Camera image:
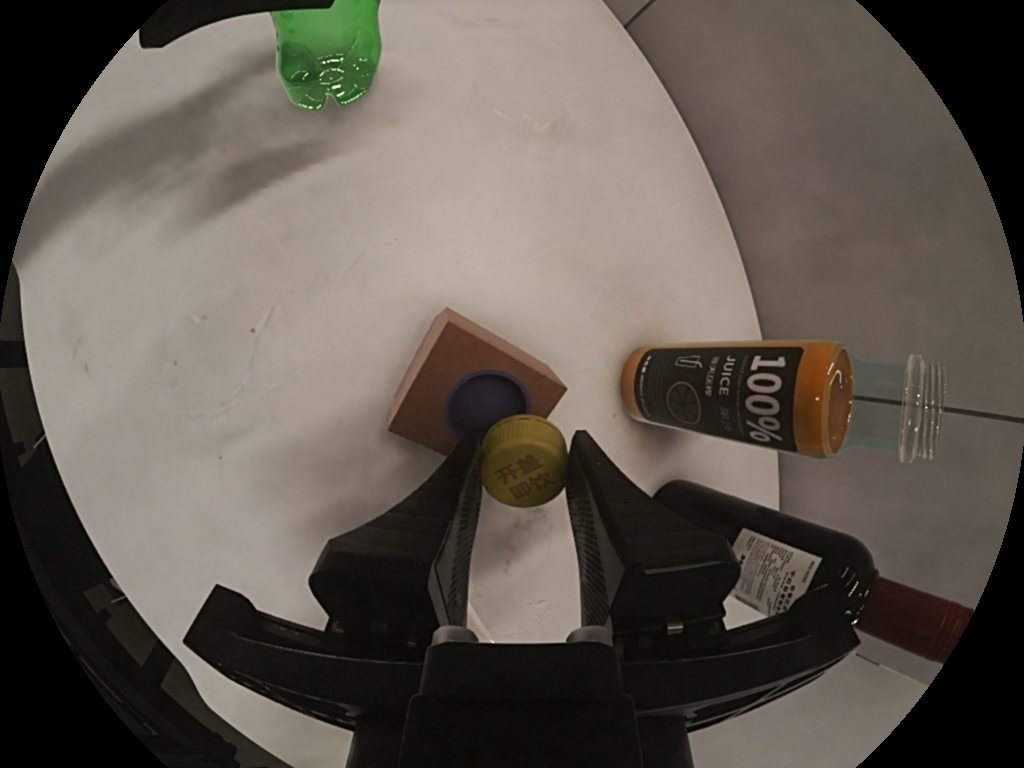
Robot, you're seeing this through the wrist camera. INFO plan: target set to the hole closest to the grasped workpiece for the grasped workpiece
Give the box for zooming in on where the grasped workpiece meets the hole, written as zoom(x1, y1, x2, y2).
zoom(400, 310, 630, 540)
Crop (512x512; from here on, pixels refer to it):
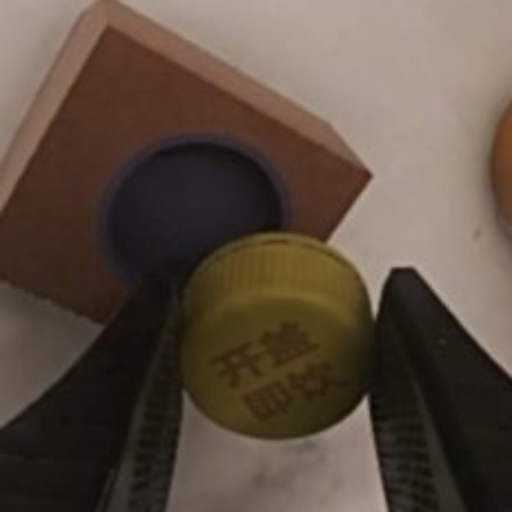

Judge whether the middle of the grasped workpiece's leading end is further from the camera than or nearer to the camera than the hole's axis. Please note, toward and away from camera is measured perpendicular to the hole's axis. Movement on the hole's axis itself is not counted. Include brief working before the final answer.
Leading end at [276, 313], hole at [195, 225]
Gap along the axis ≈ 18.8 mm
Pushed straight in, it lands at [253, 257]
Its miss has a component of 49.8 px further from the camera
Scale that way ≈ 4.81 px/mm
Offset = 49.8 / 4.81 = 10.4 mm
Answer: Further

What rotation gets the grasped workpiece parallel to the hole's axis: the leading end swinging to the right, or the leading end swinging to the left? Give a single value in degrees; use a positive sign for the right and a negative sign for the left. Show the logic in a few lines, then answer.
Leading end at [276, 313]
10 mm back along its center line: [277, 351]
If it were straight, that would be at [291, 348]
The difference has a component of 14.0 px to the left
At about 6.55 px/mm, that's 14.0 / 6.55 = 2.1 mm
Its rear end leans asin(2.1 / 10) = 12° that way, so its leading end points to the right
Answer: -12

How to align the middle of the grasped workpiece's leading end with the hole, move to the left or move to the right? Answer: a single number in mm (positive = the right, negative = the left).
-7.9

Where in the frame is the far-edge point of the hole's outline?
[221, 295]

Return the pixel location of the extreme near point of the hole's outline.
[166, 148]

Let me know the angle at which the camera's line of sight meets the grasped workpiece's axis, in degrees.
35

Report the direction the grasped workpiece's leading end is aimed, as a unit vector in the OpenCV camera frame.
[0.02, -0.41, 0.91]

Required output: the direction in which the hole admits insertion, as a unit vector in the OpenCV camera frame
[-0.20, -0.38, 0.90]

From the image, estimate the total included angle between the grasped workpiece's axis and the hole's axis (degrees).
13
